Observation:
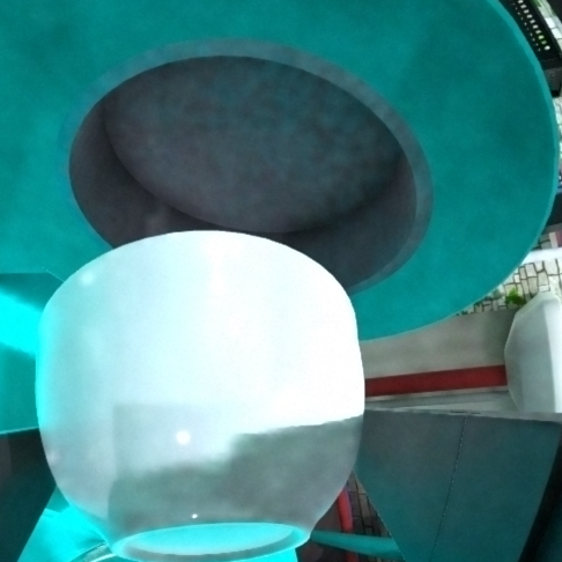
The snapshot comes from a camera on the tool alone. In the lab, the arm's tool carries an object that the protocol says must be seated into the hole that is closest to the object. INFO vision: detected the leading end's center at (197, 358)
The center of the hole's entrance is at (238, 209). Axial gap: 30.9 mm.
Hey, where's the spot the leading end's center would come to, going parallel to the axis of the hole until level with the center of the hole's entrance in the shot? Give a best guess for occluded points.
(216, 262)

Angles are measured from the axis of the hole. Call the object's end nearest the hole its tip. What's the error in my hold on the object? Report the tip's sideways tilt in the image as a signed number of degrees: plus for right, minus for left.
-12.3°

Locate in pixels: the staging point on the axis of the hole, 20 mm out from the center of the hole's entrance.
(226, 274)

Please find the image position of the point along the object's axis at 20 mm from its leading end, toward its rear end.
(202, 426)

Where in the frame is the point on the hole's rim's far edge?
(220, 295)

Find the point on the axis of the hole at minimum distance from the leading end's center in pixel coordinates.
(218, 316)

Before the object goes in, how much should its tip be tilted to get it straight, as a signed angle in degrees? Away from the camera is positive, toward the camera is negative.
-14.8°

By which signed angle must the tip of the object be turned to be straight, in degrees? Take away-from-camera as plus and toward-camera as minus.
-14.8°

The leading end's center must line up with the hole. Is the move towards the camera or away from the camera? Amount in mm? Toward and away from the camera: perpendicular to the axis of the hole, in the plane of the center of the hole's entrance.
24.4 mm towards

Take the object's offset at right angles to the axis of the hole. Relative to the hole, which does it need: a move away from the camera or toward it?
toward

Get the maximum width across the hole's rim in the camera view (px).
351

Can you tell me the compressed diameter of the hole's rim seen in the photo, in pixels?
238

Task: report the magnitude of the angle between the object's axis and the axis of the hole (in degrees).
19.1
